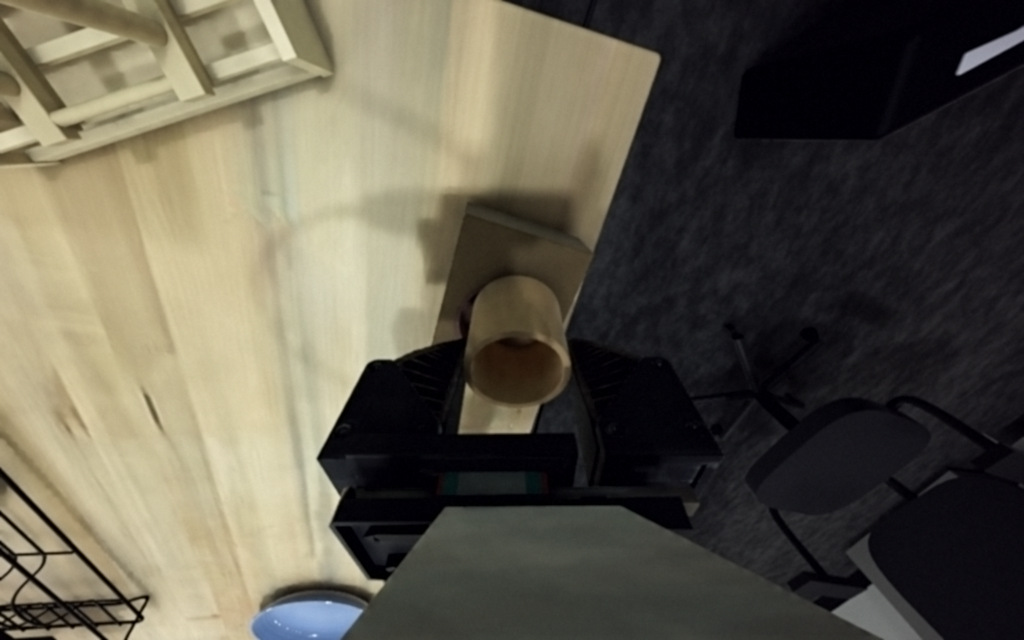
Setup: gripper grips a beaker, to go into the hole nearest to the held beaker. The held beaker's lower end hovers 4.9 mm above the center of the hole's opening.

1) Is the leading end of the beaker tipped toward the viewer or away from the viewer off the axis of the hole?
toward

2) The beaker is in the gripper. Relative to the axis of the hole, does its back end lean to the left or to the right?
left

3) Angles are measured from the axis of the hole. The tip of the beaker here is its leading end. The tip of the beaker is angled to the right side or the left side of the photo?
It is angled to the right side.

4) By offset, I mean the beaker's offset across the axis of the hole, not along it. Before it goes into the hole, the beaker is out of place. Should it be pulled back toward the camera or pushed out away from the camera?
Pushed out

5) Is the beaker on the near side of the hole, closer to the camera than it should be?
Yes

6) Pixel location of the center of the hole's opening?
(501, 325)

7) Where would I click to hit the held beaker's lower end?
(516, 313)

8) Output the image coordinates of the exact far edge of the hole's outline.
(507, 359)

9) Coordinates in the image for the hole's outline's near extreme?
(495, 287)

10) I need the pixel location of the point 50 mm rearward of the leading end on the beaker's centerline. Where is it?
(517, 364)

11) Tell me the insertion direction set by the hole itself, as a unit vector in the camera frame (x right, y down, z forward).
[-0.08, -0.48, 0.87]

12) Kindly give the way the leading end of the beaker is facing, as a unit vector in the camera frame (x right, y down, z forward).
[0.00, -0.59, 0.81]

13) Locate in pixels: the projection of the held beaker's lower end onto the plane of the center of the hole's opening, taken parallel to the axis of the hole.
(515, 309)

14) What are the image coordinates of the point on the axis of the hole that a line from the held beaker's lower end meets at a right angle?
(501, 328)
